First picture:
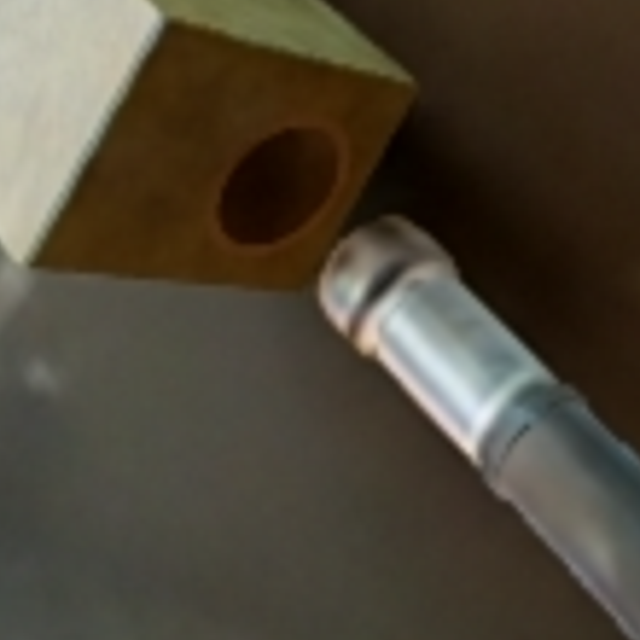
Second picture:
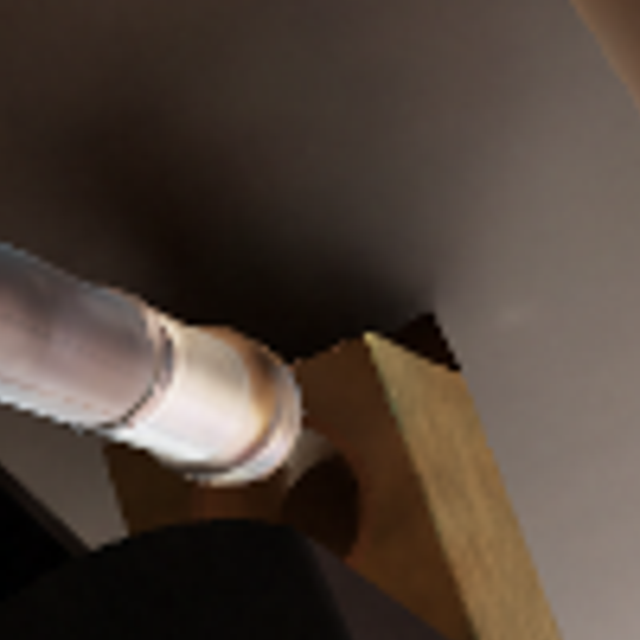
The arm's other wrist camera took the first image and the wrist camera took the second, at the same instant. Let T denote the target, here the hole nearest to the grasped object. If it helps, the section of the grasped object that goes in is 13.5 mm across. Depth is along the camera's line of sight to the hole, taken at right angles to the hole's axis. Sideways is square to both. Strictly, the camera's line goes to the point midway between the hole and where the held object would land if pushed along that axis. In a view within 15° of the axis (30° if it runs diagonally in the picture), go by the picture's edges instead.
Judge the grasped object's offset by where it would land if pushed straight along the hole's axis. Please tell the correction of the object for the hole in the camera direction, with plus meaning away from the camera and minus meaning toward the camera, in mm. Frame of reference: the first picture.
-7.4 mm
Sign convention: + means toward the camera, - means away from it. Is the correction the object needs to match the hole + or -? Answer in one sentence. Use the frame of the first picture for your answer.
The correction is +.
